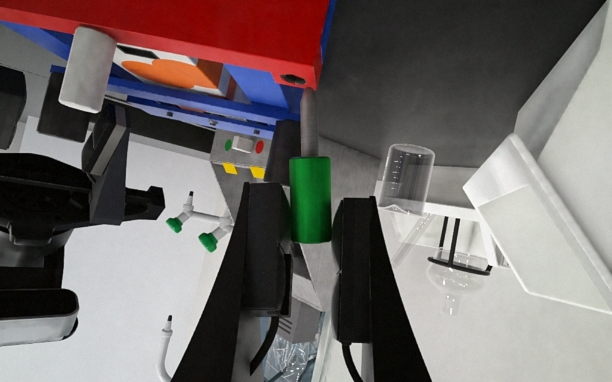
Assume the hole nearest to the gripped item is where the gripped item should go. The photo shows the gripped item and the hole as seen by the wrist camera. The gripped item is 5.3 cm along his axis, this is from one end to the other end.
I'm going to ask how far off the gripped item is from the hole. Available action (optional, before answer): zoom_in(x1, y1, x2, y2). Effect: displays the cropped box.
zoom_in(230, 30, 380, 180)
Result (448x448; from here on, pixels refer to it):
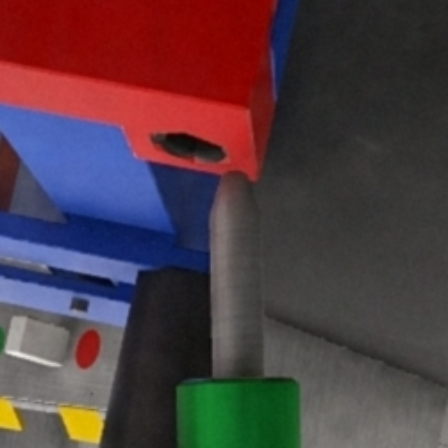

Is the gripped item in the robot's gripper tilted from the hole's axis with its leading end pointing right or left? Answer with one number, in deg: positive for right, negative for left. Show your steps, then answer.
Leading end at (234, 172)
30 mm back along its center line: (239, 432)
If it were straight, that would be at (178, 425)
The difference has a component of 61.7 px right
At about 8.67 px/mm, that's 61.7 / 8.67 = 7.1 mm
Its rear end leans asin(7.1 / 30) = 14° that way, so its leading end points left
Answer: -14

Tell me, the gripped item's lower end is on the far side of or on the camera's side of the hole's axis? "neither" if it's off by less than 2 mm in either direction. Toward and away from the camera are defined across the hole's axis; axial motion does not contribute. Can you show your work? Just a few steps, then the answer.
Leading end at (234, 172), hole at (189, 148)
Gap along the axis ≈ 2.6 mm
Pushed straight in, it lands at (239, 150)
Its miss has a component of 9.6 px towards the camera
Scale that way ≈ 2.68 px/mm
Offset = 9.6 / 2.68 = 3.6 mm
Answer: Camera's side

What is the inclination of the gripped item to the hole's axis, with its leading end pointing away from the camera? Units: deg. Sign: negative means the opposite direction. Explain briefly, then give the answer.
If it were straight, the gripped item would be seen about 73° from end-on
It's seen about 76° from end-on
Its rear end leans 76 - 73 = 3° away from the camera, so its leading end points towards the camera
Answer: -3
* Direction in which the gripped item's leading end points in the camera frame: [-0.02, -1.00, -0.03]
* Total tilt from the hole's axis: 14°
